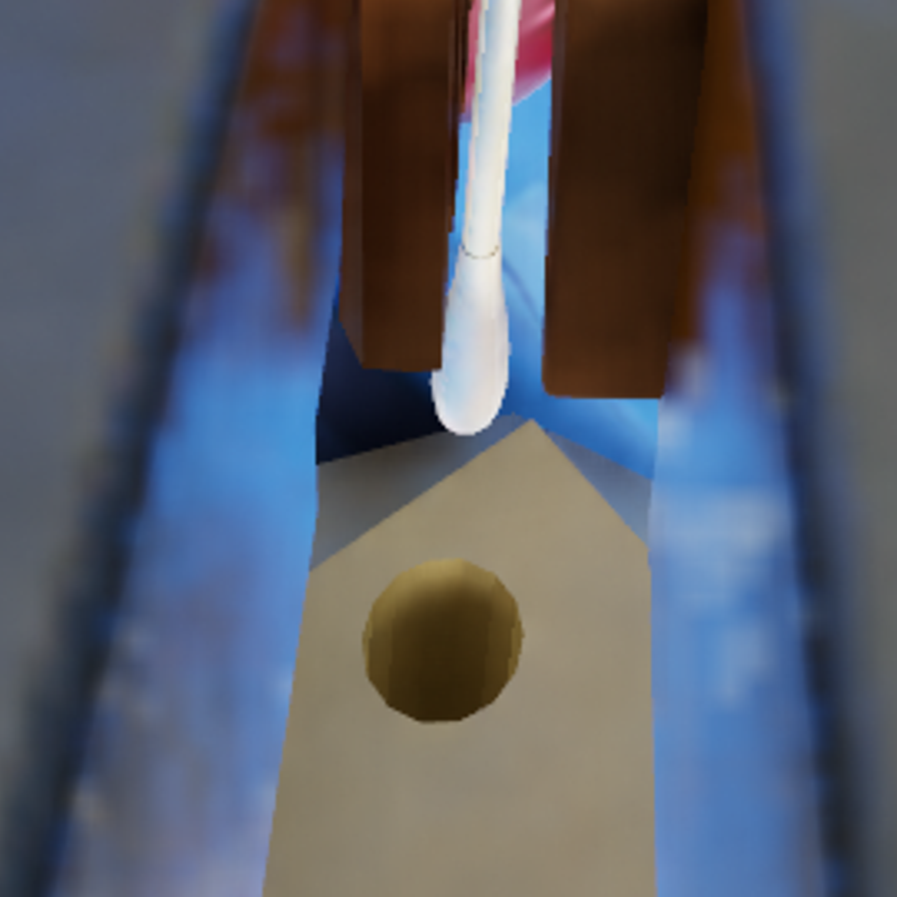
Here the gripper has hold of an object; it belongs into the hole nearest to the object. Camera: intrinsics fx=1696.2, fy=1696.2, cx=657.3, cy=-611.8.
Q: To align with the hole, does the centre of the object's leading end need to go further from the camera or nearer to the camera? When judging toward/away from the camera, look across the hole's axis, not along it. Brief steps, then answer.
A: Leading end at (466, 415), hole at (443, 637)
Gap along the axis ≈ 20.5 mm
Pushed straight in, it lands at (444, 664)
Its miss has a component of 26.9 px nearer to the camera
Scale that way ≈ 15.84 px/mm
Offset = 26.9 / 15.84 = 1.7 mm
So: Further

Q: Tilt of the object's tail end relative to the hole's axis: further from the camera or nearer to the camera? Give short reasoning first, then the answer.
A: If it were straight, the object would be seen about 41° from end-on
It's seen about 34° from end-on
Its tail end leans 41 - 34 = 7° nearer to the camera, so its leading end points further from the camera
So: Nearer

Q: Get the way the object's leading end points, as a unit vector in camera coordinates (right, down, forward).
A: [-0.10, 0.91, 0.41]
